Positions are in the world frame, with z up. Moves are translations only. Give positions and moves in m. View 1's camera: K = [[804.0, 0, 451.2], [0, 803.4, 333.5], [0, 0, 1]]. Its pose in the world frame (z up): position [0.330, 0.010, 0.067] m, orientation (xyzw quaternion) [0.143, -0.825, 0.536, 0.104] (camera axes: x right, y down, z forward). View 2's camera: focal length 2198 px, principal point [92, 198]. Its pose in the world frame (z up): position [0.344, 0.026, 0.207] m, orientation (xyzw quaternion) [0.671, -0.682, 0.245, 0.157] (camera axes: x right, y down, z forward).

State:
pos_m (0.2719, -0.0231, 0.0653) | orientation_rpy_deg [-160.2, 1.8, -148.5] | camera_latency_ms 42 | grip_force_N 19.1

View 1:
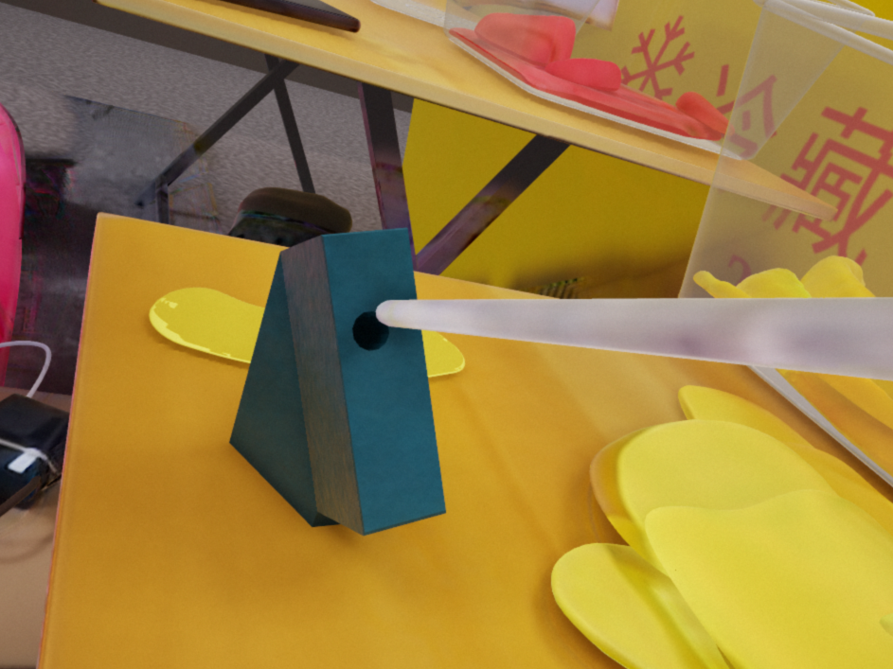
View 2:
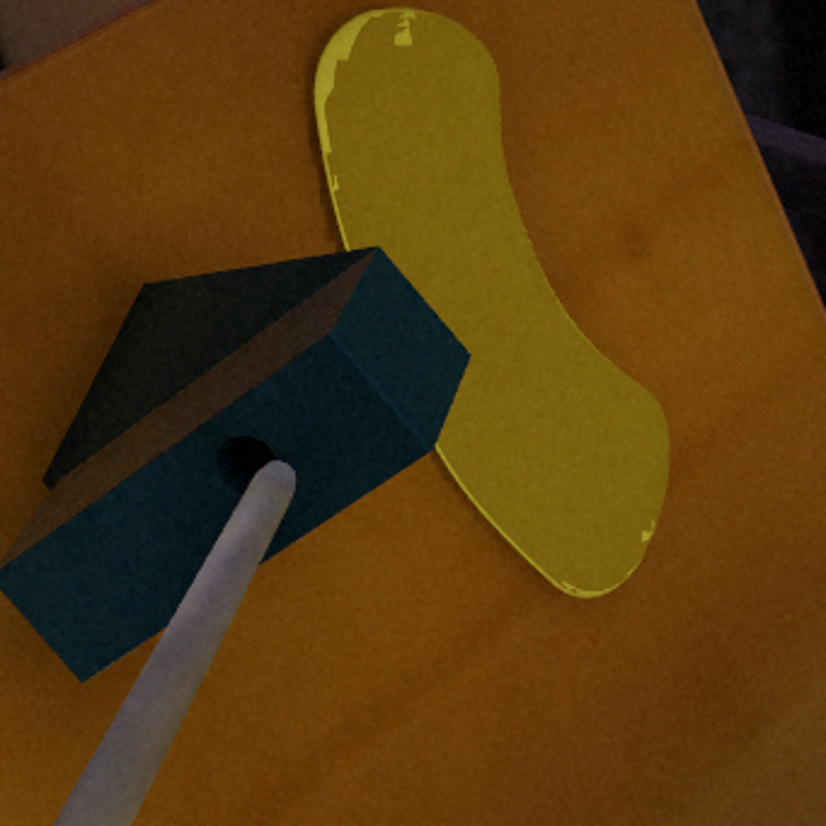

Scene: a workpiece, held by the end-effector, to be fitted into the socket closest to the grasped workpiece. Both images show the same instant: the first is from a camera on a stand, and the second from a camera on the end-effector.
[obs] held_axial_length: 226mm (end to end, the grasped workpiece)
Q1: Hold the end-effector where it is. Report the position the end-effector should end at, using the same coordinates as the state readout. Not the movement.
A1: (0.2719, -0.0231, 0.0653)
